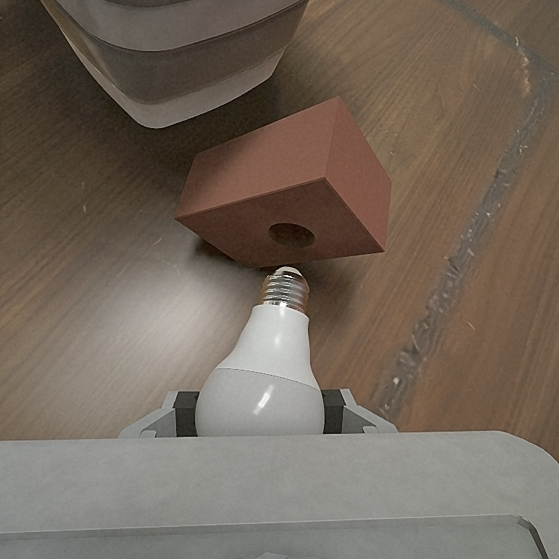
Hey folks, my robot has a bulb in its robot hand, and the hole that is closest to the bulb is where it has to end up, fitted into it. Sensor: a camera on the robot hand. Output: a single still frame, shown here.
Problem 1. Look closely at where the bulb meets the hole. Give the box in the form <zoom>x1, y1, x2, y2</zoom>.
<zoom>180, 140, 460, 420</zoom>
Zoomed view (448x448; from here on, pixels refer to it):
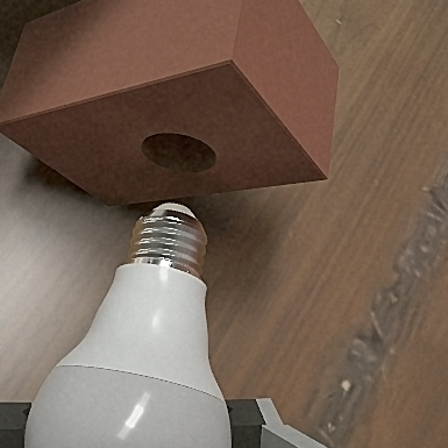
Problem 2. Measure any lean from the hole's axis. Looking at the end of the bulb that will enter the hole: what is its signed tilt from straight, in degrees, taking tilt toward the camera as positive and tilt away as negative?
-1.6°
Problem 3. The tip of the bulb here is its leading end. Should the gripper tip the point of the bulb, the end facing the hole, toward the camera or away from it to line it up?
Toward the camera
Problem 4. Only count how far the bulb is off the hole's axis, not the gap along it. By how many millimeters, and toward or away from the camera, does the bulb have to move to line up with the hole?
5.5 mm toward the camera.
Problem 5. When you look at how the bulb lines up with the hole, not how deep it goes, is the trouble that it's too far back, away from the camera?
Yes
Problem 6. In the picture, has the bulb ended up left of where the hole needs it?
No
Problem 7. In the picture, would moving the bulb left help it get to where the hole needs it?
Yes
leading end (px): (176, 205)
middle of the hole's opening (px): (178, 153)
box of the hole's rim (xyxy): [141, 132, 216, 172]
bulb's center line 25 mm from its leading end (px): (162, 273)
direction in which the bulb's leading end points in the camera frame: [0.19, -0.90, 0.40]
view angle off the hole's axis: 61.5°
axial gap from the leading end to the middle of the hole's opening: 16.9 mm
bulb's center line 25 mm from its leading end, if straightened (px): (162, 274)
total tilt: 1.6°
